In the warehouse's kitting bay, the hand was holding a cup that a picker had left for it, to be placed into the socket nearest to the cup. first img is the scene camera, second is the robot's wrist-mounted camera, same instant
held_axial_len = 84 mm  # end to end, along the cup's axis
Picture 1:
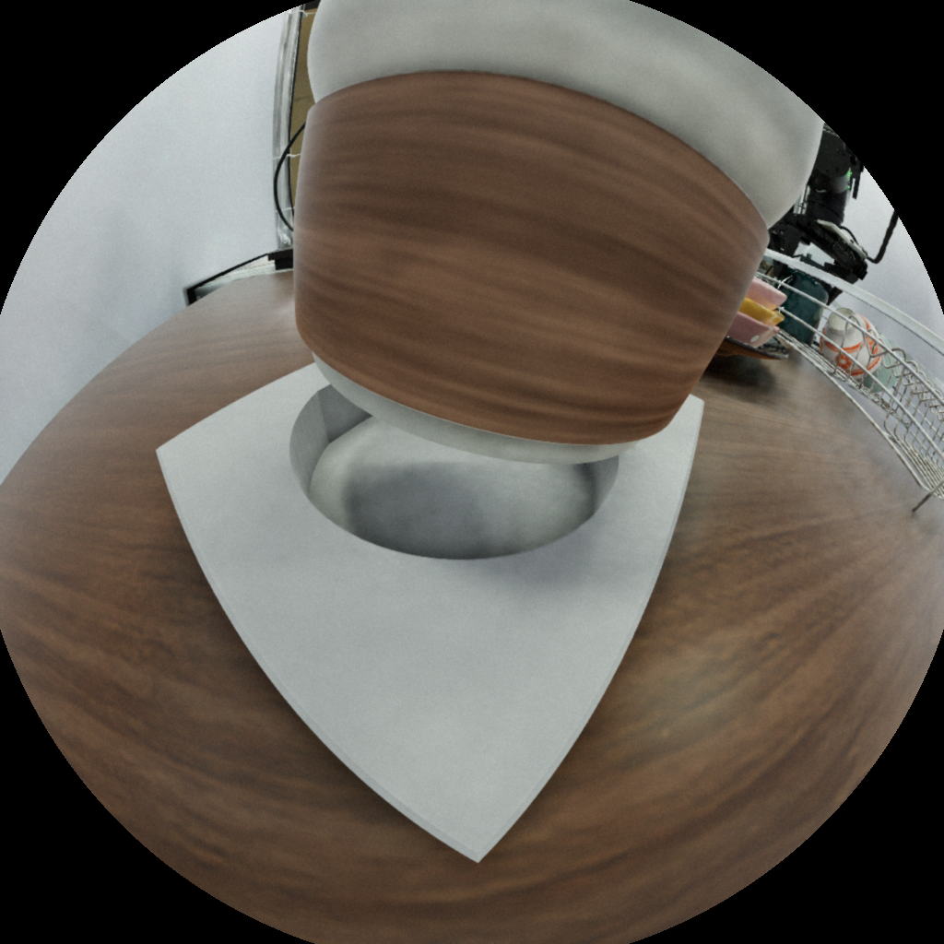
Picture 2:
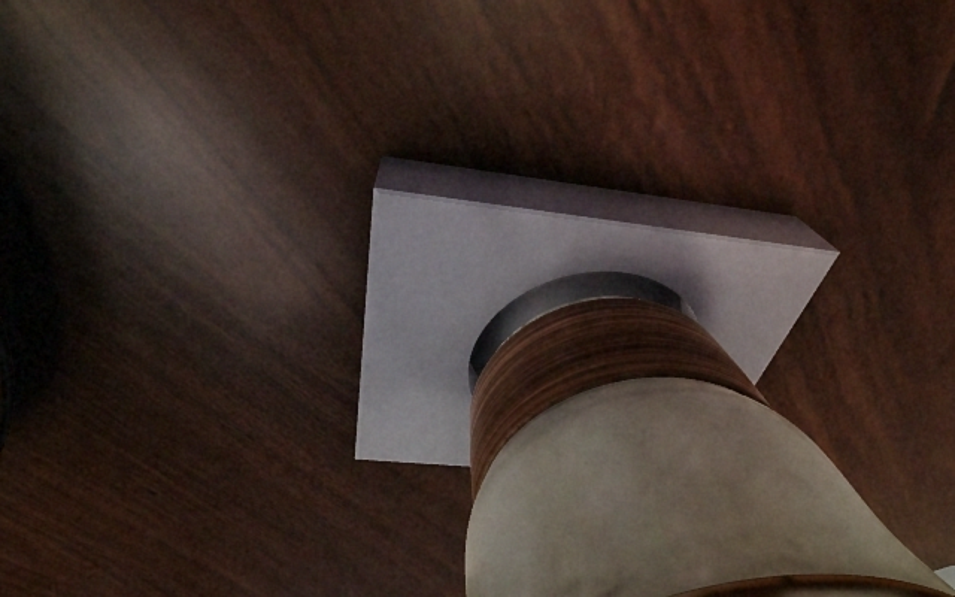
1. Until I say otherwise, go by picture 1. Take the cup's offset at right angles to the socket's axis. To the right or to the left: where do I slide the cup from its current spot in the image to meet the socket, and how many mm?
To the left, 6 mm
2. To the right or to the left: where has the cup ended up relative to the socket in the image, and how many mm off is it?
To the right, 6 mm
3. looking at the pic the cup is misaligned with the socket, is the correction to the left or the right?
to the left
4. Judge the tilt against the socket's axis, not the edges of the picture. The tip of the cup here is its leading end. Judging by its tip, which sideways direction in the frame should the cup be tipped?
Right
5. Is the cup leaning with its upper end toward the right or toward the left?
Its upper end is leaning toward the right.
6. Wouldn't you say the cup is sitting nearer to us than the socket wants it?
Yes
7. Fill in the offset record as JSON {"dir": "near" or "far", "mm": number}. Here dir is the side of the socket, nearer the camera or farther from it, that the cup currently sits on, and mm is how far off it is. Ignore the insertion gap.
{"dir": "near", "mm": 1}
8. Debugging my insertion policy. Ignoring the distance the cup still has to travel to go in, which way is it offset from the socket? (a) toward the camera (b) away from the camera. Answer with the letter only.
a
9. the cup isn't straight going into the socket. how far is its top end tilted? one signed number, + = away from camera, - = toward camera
-2°
